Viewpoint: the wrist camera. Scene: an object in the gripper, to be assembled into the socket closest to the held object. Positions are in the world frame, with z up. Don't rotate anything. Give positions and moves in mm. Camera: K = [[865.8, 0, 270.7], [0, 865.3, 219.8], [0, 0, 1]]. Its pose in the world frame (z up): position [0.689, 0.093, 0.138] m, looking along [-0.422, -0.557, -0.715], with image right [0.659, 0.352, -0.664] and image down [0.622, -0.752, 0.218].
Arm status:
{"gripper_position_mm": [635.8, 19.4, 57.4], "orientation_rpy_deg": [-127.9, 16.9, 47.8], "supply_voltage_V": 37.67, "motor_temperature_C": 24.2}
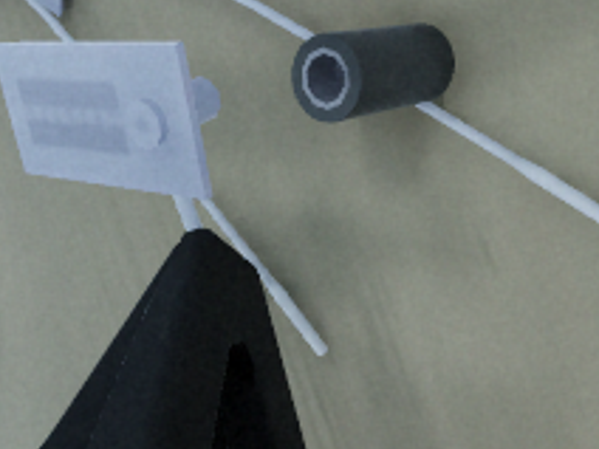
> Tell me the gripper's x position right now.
635.8
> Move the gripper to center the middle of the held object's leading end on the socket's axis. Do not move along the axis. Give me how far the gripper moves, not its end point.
[-0.1, -0.2, 0.0]
